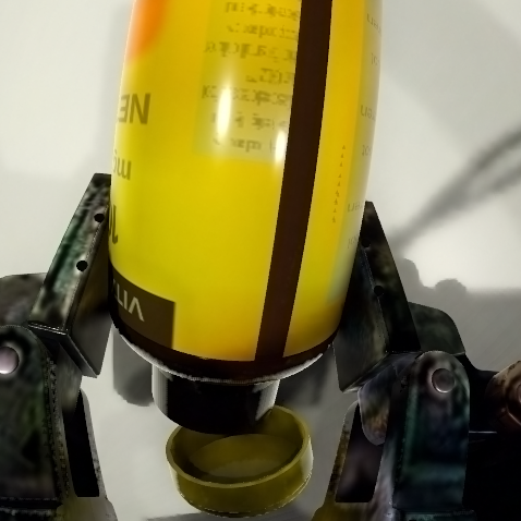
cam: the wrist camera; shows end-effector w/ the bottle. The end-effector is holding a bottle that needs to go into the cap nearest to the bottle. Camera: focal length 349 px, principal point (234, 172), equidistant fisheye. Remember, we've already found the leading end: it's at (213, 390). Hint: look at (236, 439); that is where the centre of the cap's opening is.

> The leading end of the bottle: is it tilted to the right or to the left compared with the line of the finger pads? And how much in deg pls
0°
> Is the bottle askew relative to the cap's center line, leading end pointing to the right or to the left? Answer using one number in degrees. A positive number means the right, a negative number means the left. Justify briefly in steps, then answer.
Leading end at (213, 390)
50 mm back along its center line: (237, 196)
If it were straight, that would be at (180, 193)
The difference has a component of 52.9 px to the right
At about 4.66 px/mm, that's 52.9 / 4.66 = 11.4 mm
Its rear end leans asin(11.4 / 50) = 13° that way, so its leading end points to the left
Answer: -13
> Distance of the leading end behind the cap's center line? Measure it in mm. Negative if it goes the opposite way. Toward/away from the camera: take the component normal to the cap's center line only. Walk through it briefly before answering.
Leading end at (213, 390), cap at (236, 439)
Gap along the axis ≈ 19.5 mm
Pushed straight in, it lands at (225, 446)
Its miss has a component of 5.3 px toward the viewer
Scale that way ≈ 2.11 px/mm
Offset = 5.3 / 2.11 = 2.5 mm
Answer: -2.5
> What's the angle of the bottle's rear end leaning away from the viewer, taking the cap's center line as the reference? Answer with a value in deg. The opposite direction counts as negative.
-13
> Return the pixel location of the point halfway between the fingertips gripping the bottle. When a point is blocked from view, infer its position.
(231, 212)
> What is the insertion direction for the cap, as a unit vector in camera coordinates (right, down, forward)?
[0.14, 0.99, -0.08]
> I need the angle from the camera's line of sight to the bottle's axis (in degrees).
48
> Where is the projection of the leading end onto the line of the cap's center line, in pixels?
(225, 383)
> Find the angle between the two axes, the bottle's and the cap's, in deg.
18
